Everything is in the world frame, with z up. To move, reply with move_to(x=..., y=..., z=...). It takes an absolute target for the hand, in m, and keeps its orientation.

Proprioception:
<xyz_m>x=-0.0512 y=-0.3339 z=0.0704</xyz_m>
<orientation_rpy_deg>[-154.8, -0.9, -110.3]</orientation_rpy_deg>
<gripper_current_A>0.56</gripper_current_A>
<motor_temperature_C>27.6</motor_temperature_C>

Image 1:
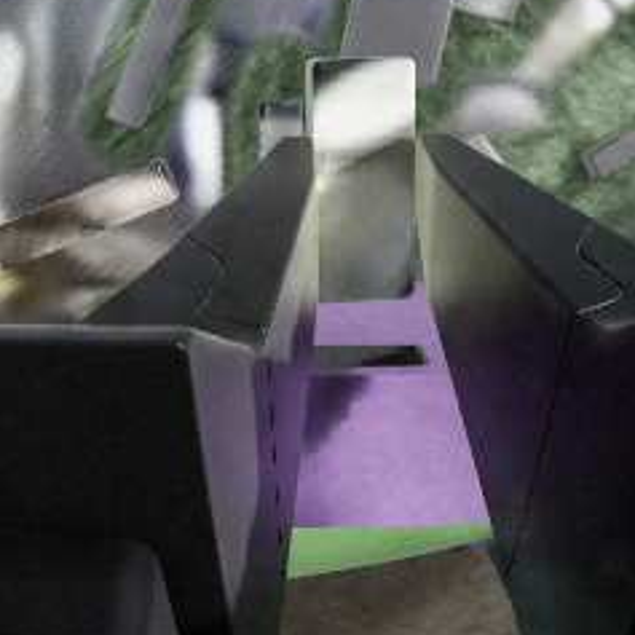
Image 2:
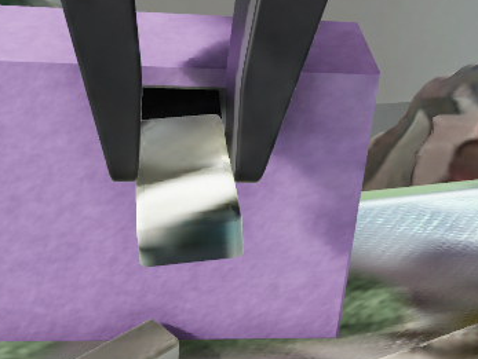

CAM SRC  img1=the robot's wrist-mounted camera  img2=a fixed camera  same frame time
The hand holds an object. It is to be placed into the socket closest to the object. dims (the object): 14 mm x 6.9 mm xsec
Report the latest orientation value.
[-154.8, -0.9, -110.3]
